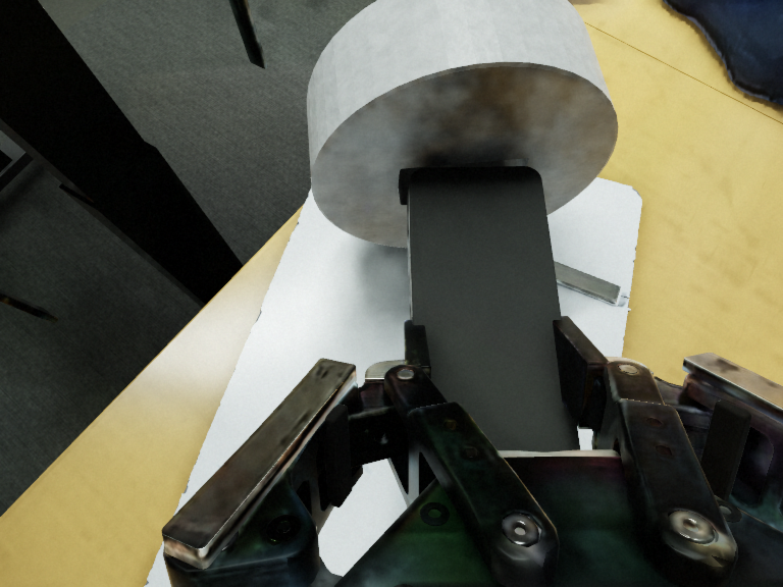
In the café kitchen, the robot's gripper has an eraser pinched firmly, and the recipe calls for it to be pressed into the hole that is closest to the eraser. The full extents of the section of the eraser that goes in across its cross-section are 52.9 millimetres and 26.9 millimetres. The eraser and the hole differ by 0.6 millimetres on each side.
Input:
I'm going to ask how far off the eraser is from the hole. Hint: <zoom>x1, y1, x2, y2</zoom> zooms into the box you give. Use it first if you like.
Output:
<zoom>320, 30, 760, 470</zoom>
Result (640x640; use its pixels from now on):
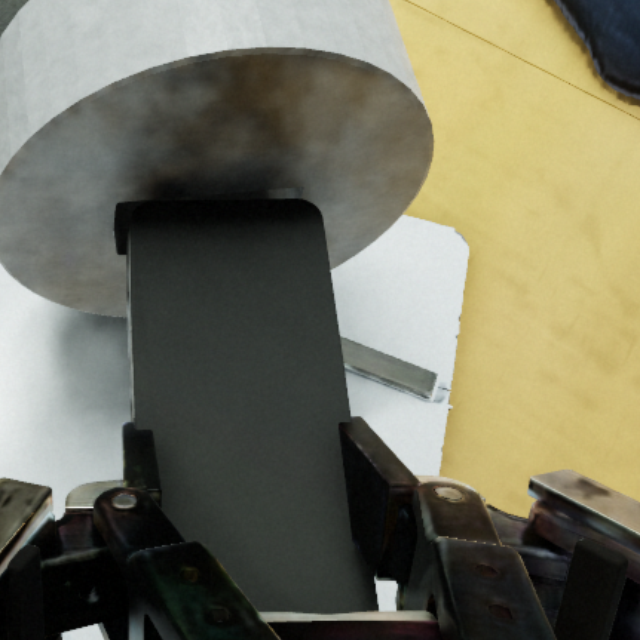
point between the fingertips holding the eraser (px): (237, 451)
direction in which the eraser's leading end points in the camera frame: [-0.01, -0.94, 0.33]
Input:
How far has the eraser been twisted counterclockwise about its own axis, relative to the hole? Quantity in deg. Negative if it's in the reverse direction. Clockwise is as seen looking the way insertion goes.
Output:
1
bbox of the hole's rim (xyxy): [112, 186, 307, 256]
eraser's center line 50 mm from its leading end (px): (231, 389)
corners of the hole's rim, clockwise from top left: (114, 202), (307, 186), (281, 241), (112, 256)
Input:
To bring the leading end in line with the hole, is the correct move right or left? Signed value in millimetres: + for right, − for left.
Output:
-3.8
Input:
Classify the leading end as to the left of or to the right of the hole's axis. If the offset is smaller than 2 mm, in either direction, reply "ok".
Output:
right
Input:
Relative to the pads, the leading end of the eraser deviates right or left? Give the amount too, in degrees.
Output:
0°
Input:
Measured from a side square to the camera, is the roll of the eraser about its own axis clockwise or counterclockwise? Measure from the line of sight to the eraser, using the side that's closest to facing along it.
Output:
clockwise
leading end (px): (217, 224)
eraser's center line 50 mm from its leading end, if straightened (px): (249, 387)
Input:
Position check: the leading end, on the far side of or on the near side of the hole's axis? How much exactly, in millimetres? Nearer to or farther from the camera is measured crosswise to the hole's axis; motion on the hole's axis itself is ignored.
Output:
near side, 5.5 mm
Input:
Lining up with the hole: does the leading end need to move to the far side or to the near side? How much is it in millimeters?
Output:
far side, 5.5 mm
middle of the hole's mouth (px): (204, 223)
